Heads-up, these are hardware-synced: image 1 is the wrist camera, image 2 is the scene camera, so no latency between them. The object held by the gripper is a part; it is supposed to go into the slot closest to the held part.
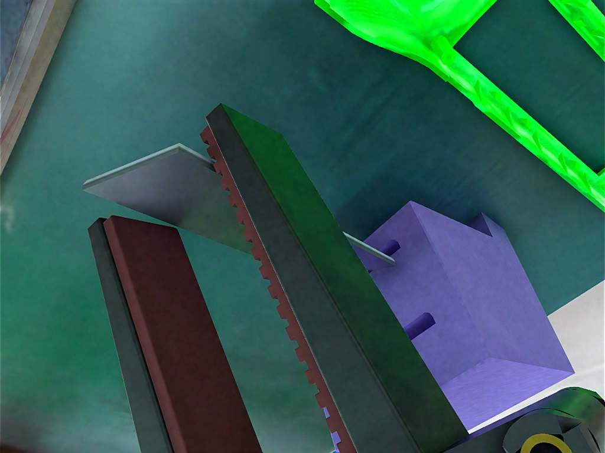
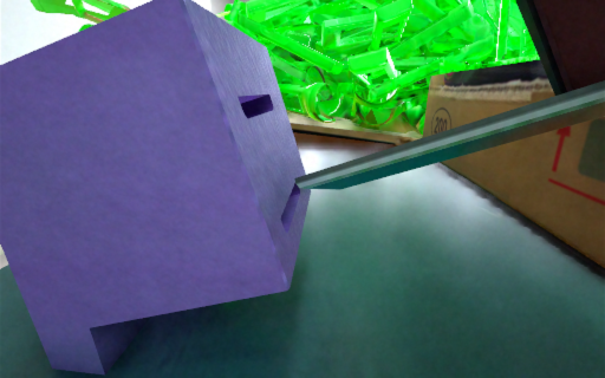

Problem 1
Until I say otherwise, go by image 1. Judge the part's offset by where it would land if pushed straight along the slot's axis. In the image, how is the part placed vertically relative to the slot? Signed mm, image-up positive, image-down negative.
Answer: -1 mm
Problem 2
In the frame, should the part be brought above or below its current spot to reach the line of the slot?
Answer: Above
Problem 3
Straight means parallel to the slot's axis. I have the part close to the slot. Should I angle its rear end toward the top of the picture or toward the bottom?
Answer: Bottom
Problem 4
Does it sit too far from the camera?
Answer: No.
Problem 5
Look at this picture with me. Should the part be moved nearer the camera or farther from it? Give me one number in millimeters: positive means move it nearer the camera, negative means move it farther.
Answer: -4 mm
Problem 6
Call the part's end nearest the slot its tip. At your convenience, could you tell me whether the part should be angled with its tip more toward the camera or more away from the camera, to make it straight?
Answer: Toward
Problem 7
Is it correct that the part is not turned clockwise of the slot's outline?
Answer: No
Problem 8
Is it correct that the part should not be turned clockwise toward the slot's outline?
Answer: Yes
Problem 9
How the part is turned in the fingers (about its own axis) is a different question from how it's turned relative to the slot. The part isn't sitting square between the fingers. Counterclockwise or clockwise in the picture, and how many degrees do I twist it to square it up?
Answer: Counterclockwise, 23°
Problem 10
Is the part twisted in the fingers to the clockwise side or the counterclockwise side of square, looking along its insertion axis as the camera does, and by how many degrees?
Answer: the clockwise side, 23 degrees
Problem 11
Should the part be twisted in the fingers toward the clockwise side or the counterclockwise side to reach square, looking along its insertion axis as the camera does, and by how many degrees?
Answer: the counterclockwise side, 23 degrees
